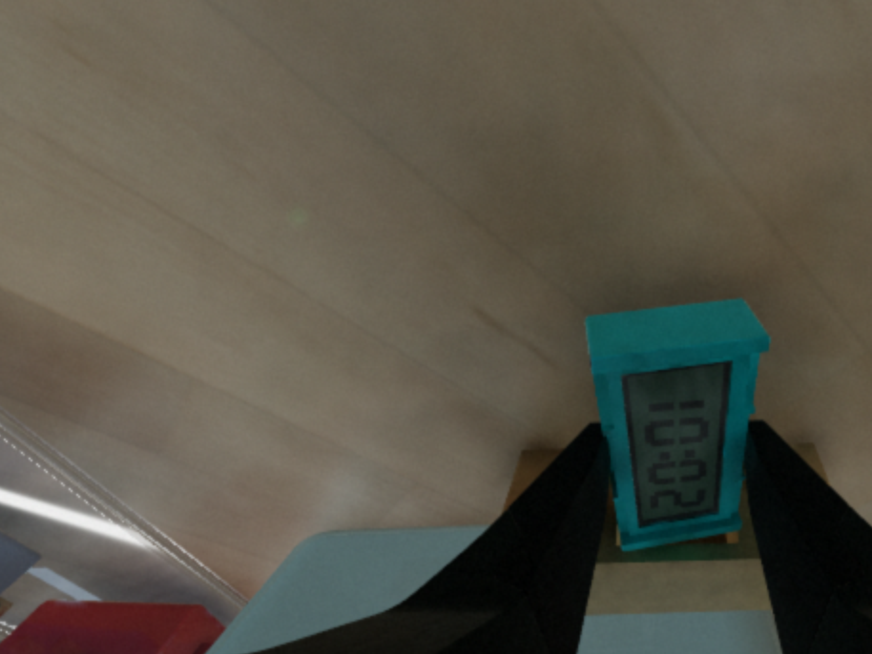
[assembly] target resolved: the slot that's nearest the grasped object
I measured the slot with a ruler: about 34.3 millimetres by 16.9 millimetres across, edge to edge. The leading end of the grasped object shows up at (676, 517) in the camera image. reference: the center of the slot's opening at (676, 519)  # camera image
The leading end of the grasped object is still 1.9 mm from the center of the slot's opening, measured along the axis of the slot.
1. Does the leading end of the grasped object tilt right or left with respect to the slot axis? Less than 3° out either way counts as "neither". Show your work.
Leading end at (676, 517)
50 mm back along its center line: (674, 376)
If it were straight, that would be at (678, 372)
The difference has a component of 3.5 px left
At about 4.71 px/mm, that's 3.5 / 4.71 = 0.7 mm
Its back end leans asin(0.7 / 50) = 1° that way, so its leading end points right
=> neither

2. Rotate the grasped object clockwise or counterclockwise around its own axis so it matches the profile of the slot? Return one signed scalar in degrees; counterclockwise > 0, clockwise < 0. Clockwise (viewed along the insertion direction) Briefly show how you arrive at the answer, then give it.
Across its leading end, its midline runs from (618, 528) to (733, 508)
Matched to the slot, that would run from (618, 520) to (735, 515)
So it's rolled about 10° counterclockwise
=> -10

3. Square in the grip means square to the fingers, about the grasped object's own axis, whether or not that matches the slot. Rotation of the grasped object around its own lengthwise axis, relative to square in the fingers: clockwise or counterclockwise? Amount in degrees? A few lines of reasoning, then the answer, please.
Across its leading end, its midline runs from (618, 528) to (733, 508)
Square in the fingers, that would run from (618, 518) to (735, 517)
So it's rolled about 12° counterclockwise
=> counterclockwise, 12°

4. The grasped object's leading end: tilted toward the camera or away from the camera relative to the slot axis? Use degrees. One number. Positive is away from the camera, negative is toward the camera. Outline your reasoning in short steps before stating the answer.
Leading end at (676, 517)
50 mm back along its center line: (674, 376)
If it were straight, that would be at (678, 372)
The difference has a component of 3.7 px toward the camera
At about 2.68 px/mm, that's 3.7 / 2.68 = 1.4 mm
Its back end leans asin(1.4 / 50) = 2° that way, so its leading end points away from the camera
=> 2
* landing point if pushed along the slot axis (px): (676, 522)
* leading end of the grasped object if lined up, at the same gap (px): (676, 515)
